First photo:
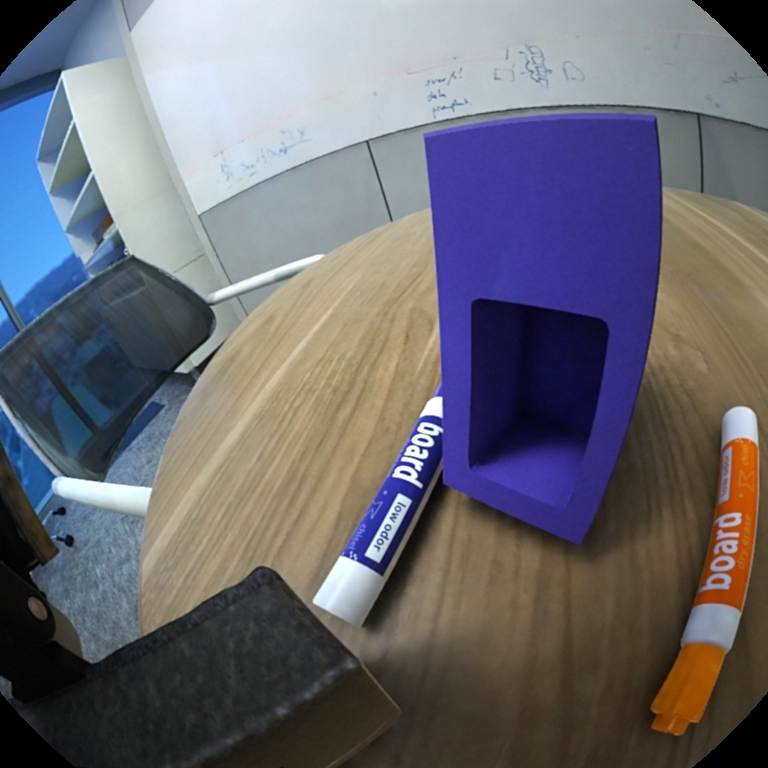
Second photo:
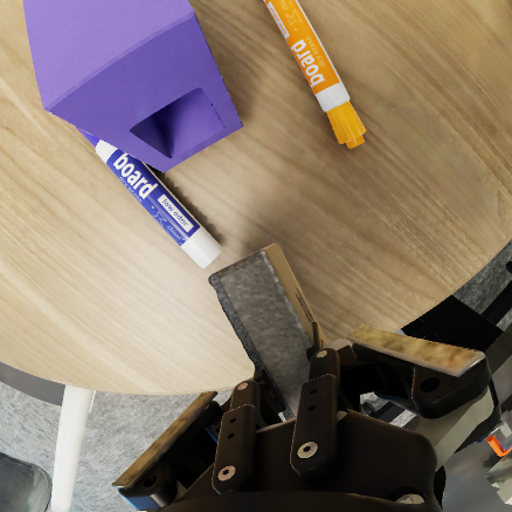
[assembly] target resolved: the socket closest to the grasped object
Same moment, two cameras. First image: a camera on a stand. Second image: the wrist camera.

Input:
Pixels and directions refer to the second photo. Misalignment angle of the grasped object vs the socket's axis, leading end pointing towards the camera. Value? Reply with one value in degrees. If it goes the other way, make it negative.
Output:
1
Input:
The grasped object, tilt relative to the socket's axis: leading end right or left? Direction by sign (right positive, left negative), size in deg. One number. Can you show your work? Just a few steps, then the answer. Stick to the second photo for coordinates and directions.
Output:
Leading end at x=245, y=257
50 mm back along its center line: x=289, y=342
If it were straight, that would be at x=294, y=340
The difference has a component of 4.6 px left
At about 1.92 px/mm, that's 4.6 / 1.92 = 2.4 mm
Its tail end leans asin(2.4 / 50) = 3° that way, so its leading end points right
So: 3
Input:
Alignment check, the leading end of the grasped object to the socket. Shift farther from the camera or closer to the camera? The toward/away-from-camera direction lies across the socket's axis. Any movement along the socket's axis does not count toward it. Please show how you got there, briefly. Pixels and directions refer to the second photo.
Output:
The second photo: leading end at x=245, y=257, socket at x=183, y=128
The first photo: leading end at x=344, y=653, socket at x=527, y=413
Let g be the gap along the axis, d the offset away from the second photo's camera, and s the offset to the right in the second photo
s ≈ -2.0 mm
In the second photo it looks 70.2 mm out along the axis: 0.91 g + 0.41 d = 70.2
In the first photo it looks 63.6 mm out along the axis: 0.6 g + 0.76 d - 0.25 s = 63.6
Solving: g = 61.7 mm, d = 34.3 mm
So: closer
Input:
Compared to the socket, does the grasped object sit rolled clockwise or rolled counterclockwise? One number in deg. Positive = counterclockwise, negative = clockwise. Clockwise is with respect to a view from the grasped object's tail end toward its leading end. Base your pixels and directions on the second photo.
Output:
5
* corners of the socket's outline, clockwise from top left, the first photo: x=469, y=296, x=612, y=320, x=566, y=511, x=467, y=470
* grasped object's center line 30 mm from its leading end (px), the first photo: x=241, y=723
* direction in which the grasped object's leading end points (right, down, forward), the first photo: [0.71, -0.40, 0.58]
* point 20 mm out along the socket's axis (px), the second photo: x=202, y=166
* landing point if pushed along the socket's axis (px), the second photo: x=191, y=154
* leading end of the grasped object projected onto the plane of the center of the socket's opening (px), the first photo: x=492, y=499
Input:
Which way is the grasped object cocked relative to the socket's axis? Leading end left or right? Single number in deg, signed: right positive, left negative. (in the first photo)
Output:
2
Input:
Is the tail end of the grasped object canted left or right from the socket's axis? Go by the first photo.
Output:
left
